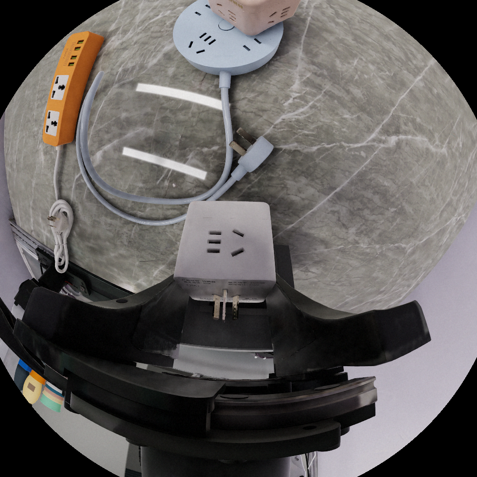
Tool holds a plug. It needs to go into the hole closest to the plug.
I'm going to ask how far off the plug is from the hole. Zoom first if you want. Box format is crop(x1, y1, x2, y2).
crop(190, 210, 340, 360)
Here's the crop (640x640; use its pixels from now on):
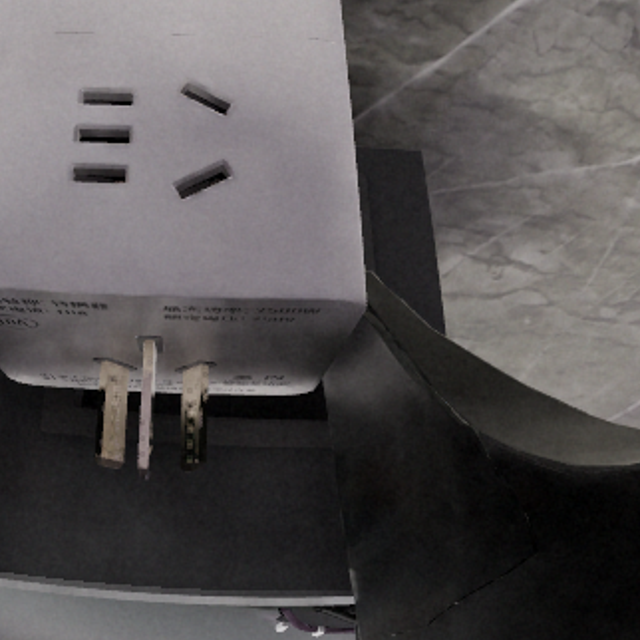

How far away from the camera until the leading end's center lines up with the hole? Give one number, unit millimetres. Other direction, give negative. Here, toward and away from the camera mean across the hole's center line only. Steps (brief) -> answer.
Leading end at (167, 258), hole at (220, 292)
Gap along the axis ≈ 16.3 mm
Pushed straight in, it lands at (165, 291)
Its miss has a component of 5.3 px closer to the camera
Scale that way ≈ 3.92 px/mm
Offset = 5.3 / 3.92 = 1.4 mm
Answer: +1.4

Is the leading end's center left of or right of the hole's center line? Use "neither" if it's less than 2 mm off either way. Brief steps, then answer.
Leading end at (167, 258), hole at (220, 292)
Gap along the axis ≈ 16.3 mm
Pushed straight in, it lands at (165, 291)
Its miss has a component of 55.0 px left
Scale that way ≈ 4.38 px/mm
Offset = 55.0 / 4.38 = 12.6 mm
Answer: Left

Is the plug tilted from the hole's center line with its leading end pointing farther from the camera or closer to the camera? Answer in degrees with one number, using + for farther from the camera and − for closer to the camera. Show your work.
If it were straight, the plug would be seen about 28° from end-on
It's seen about 21° from end-on
Its rear end leans 28 - 21 = 7° closer to the camera, so its leading end points farther from the camera
Answer: +7

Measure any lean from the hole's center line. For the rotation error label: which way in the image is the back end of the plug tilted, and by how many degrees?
Left, 3°

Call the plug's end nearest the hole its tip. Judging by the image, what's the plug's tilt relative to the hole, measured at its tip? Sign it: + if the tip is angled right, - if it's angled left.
3°

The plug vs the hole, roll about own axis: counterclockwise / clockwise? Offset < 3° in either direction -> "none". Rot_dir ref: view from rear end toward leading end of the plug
none

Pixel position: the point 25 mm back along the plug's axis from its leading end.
(162, 208)

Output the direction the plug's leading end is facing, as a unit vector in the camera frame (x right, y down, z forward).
[-0.01, 0.52, 0.85]

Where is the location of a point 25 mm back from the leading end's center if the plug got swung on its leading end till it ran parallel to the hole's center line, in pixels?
(170, 195)

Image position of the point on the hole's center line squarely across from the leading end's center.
(227, 260)

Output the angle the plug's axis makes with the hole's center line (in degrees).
7
